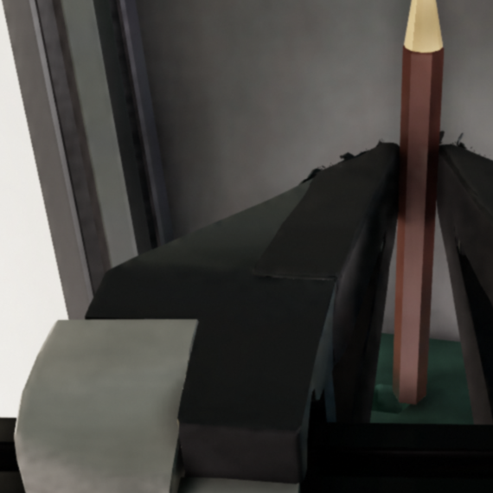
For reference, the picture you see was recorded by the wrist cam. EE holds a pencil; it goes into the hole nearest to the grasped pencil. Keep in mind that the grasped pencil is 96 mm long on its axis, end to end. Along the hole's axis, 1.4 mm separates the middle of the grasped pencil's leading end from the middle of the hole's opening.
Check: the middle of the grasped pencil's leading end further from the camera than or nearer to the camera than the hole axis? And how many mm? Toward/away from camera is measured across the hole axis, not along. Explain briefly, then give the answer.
Leading end at (409, 394), hole at (388, 398)
Gap along the axis ≈ 1.4 mm
Pushed straight in, it lands at (408, 400)
Its miss has a component of 0.3 px nearer to the camera
Scale that way ≈ 2.89 px/mm
Offset = 0.3 / 2.89 = 0.1 mm
=> 0.1 mm nearer
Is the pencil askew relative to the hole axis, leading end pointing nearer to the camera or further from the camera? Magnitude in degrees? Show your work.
Leading end at (409, 394)
50 mm back along its center line: (419, 182)
If it were straight, that would be at (421, 167)
The difference has a component of 12.6 px nearer to the camera
At about 1.95 px/mm, that's 12.6 / 1.95 = 6.5 mm
Its rear end leans asin(6.5 / 50) = 7° that way, so its leading end points further from the camera
=> 7 degrees further
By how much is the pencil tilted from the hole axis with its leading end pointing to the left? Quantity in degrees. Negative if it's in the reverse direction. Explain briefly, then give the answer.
Leading end at (409, 394)
50 mm back along its center line: (419, 182)
If it were straight, that would be at (421, 167)
The difference has a component of 1.6 px to the left
At about 5.44 px/mm, that's 1.6 / 5.44 = 0.3 mm
Its rear end leans asin(0.3 / 50) = 0° that way
=> 0
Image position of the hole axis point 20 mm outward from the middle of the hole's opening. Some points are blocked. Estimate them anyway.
(391, 313)
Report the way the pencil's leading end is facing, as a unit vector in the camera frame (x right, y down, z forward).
[-0.01, 0.89, 0.45]
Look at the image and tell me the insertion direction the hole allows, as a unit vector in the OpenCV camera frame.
[-0.03, 0.94, 0.33]
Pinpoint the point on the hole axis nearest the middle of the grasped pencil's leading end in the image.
(388, 392)
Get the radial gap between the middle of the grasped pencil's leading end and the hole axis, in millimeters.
4.3
